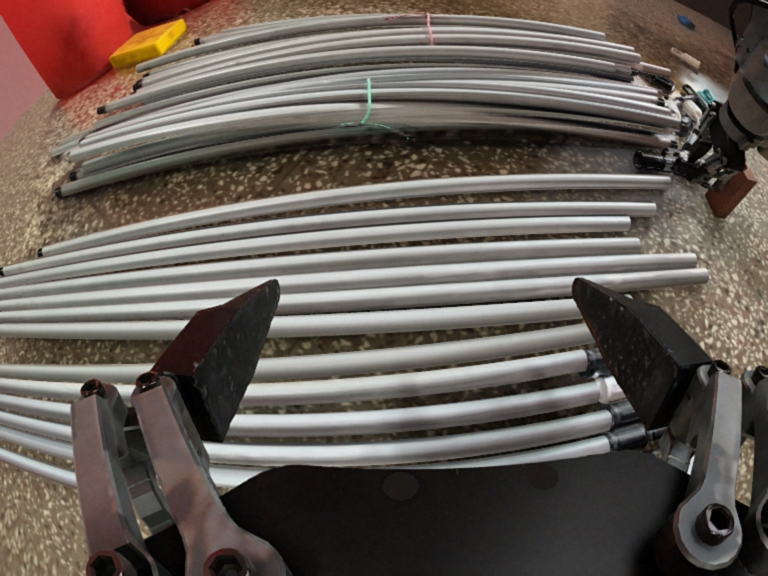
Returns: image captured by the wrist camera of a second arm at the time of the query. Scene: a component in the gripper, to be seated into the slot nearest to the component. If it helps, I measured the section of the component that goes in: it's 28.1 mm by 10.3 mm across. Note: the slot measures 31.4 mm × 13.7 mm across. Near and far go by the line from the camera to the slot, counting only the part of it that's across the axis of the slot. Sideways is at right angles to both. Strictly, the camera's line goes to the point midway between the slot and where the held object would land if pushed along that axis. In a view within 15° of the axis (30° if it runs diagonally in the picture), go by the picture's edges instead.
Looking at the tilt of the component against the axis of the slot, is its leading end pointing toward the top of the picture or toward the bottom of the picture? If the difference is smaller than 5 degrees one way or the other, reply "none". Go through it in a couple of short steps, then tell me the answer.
Leading end at (719, 183)
50 mm back along its center line: (694, 172)
If it were straight, that would be at (697, 178)
The difference has a component of 5.0 px toward the top of the picture
At about 0.7 px/mm, that's 5.0 / 0.7 = 7.1 mm
Its tail end leans asin(7.1 / 50) = 8° that way, so its leading end points toward the bottom of the picture
So: down

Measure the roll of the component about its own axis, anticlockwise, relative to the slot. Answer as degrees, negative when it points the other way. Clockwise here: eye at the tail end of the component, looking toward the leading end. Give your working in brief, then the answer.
Across its leading end, its midline runs from (716, 189) to (722, 177)
Matched to the slot, that would run from (715, 187) to (723, 178)
So it's rolled about 18° anticlockwise
So: 18

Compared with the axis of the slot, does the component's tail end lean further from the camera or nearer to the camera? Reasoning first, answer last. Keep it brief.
If it were straight, the component would be seen about 44° from end-on
It's seen about 56° from end-on
Its tail end leans 56 - 44 = 12° further from the camera, so its leading end points nearer to the camera
So: further
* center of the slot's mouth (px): (725, 180)
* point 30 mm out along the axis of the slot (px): (712, 176)
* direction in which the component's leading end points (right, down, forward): [0.96, 0.23, -0.19]
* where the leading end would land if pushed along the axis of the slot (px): (725, 184)
